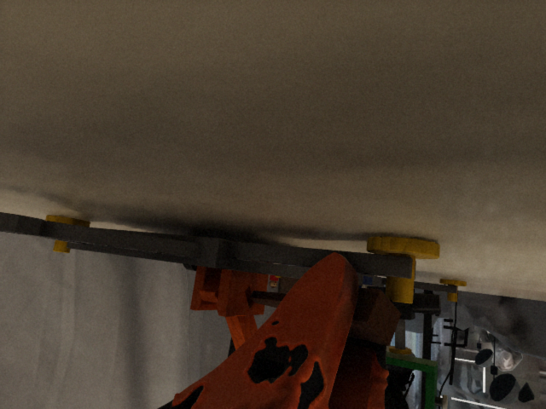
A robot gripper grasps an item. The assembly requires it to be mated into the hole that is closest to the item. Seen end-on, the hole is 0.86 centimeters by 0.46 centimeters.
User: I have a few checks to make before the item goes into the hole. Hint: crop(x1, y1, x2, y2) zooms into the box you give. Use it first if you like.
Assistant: crop(220, 230, 320, 330)
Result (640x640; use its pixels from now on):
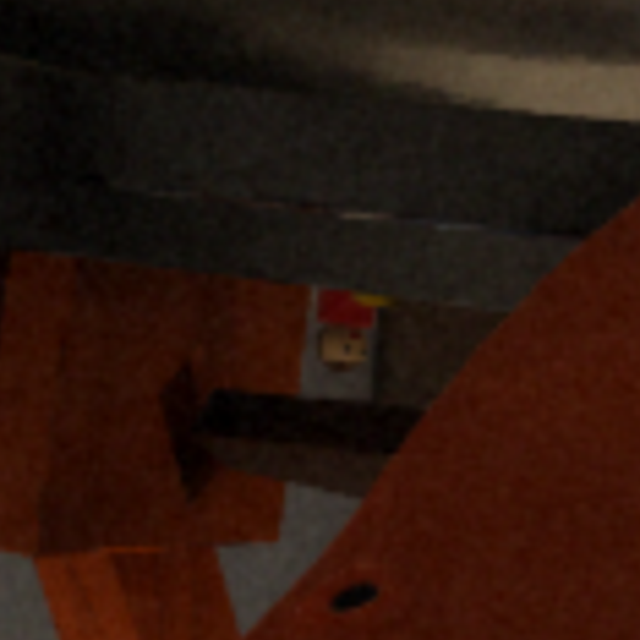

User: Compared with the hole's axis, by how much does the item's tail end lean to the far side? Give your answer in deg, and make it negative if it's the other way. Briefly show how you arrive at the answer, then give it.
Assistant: If it were straight, the item would be seen about 58° from end-on
It's seen about 35° from end-on
Its tail end leans 58 - 35 = 23° to the near side, so its leading end points to the far side
=> -23

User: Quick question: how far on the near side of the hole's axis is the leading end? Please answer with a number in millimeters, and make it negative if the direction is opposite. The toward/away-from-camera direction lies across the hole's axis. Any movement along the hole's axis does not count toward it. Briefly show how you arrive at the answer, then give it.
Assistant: Leading end at (220, 428), hole at (193, 426)
Gap along the axis ≈ 2.2 mm
Pushed straight in, it lands at (195, 424)
Its miss has a component of 1.4 px to the far side
Scale that way ≈ 7.3 px/mm
Offset = 1.4 / 7.3 = 0.2 mm
=> -0.2
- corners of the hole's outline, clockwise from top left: (196, 357), (224, 454), (191, 496), (162, 398)
